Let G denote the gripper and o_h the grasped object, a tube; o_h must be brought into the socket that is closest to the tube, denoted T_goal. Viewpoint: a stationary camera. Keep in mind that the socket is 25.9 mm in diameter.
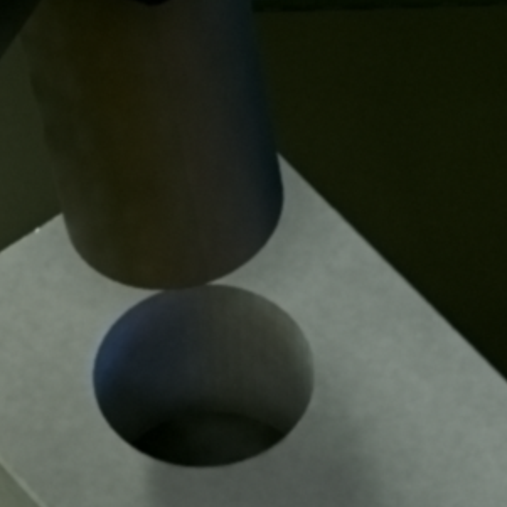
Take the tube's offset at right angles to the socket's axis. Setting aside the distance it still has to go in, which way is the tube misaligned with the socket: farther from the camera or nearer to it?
Farther

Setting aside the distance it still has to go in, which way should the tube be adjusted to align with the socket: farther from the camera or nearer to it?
Nearer

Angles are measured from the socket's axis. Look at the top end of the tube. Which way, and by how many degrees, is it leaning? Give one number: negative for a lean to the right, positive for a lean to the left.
+5°

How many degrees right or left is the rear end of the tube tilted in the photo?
5° left.

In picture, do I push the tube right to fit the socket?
Yes

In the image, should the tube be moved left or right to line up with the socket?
Right

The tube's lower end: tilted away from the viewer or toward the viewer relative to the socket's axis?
Toward

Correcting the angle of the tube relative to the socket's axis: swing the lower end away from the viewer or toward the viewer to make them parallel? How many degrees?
Away, 4°

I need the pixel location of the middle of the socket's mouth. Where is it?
[204, 374]

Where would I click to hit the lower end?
[174, 205]

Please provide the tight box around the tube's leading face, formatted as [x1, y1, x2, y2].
[65, 122, 284, 291]

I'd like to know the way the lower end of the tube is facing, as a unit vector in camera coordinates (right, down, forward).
[0.09, 0.58, 0.81]

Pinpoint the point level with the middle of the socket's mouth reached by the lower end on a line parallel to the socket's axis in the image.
[185, 361]
